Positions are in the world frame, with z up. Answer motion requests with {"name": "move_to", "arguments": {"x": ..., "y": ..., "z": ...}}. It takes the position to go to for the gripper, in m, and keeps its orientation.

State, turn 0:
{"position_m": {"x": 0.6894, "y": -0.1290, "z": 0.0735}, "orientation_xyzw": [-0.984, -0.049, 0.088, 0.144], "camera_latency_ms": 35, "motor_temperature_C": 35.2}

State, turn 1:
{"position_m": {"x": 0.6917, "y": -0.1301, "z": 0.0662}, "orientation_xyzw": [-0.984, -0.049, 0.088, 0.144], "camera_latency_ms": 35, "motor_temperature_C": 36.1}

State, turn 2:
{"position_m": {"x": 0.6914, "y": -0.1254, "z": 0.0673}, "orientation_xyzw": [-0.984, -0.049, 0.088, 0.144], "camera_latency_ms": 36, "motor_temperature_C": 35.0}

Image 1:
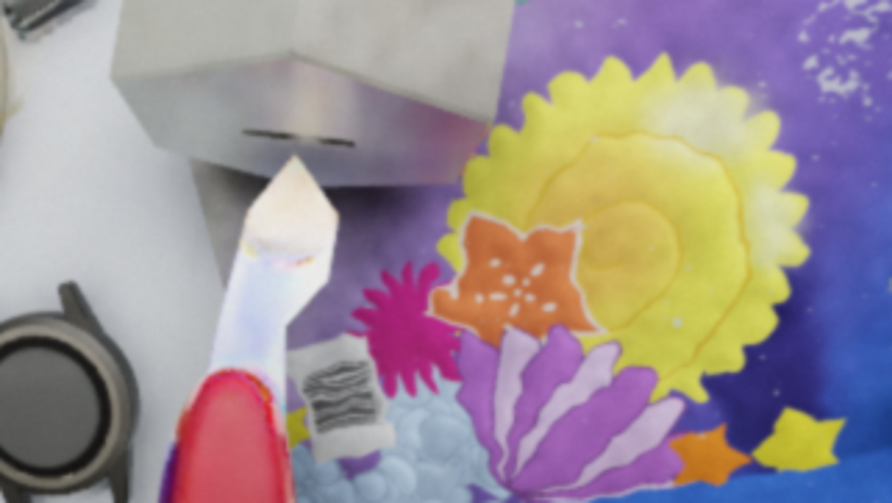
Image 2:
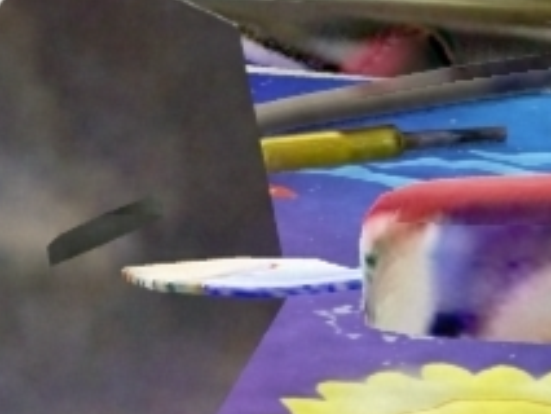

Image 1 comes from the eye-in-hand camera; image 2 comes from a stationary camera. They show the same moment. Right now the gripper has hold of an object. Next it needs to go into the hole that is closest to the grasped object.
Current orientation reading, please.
[-0.984, -0.049, 0.088, 0.144]
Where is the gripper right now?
{"x": 0.6914, "y": -0.1254, "z": 0.0673}
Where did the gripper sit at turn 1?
{"x": 0.6917, "y": -0.1301, "z": 0.0662}
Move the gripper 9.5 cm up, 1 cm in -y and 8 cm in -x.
{"name": "move_to", "arguments": {"x": 0.6114, "y": -0.1354, "z": 0.1623}}
